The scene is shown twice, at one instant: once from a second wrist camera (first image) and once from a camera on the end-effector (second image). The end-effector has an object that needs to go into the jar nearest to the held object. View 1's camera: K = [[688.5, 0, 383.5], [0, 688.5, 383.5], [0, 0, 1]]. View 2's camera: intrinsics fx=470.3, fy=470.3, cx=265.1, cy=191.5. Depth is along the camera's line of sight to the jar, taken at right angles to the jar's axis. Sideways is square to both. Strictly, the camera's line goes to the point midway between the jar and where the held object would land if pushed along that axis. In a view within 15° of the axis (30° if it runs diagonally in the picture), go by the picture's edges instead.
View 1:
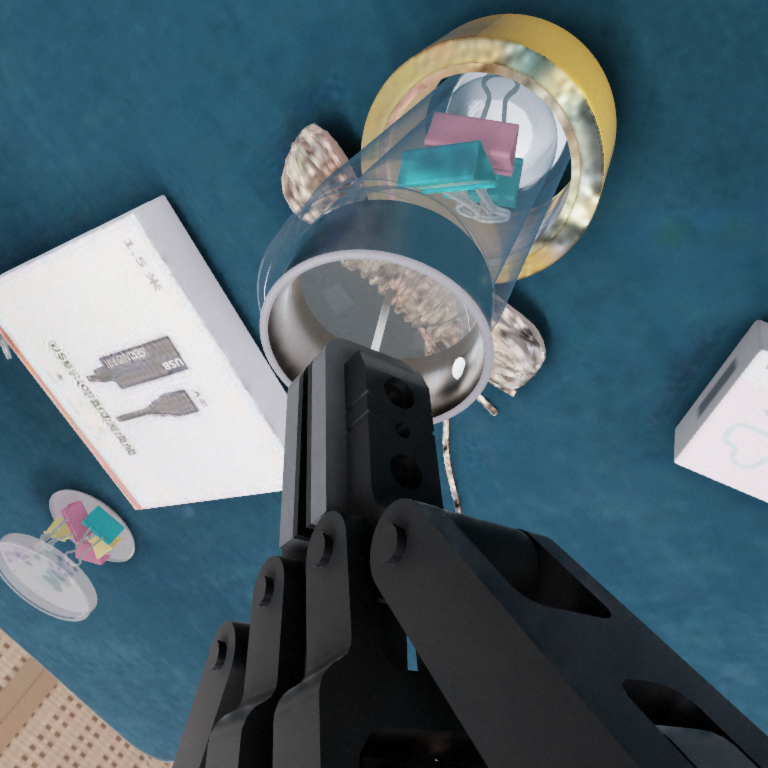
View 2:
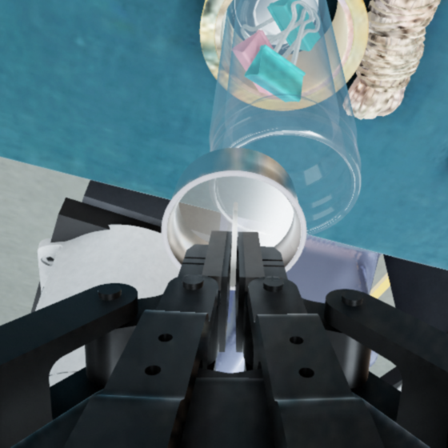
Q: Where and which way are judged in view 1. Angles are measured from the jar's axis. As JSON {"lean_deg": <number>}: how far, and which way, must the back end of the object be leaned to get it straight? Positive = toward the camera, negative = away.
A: {"lean_deg": 2.4}
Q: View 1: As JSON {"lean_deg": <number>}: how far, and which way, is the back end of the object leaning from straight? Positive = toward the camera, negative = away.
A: {"lean_deg": -2.4}
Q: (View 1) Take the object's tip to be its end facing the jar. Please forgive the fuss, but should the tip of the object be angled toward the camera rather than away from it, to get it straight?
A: No
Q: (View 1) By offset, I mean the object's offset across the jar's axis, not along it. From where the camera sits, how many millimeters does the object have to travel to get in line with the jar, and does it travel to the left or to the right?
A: 1 mm, to the left
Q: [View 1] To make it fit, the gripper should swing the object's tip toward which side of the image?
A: Right
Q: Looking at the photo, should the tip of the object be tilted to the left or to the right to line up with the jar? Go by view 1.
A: To the right.
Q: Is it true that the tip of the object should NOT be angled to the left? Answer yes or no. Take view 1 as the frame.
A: yes
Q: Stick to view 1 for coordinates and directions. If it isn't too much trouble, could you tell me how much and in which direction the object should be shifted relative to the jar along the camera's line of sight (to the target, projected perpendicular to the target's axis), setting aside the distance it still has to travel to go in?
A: 19 mm away from the camera
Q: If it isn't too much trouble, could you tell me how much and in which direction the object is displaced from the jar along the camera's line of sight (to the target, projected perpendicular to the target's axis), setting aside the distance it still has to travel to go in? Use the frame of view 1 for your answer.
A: 19 mm toward the camera
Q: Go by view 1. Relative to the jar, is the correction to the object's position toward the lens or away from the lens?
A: Away from the lens
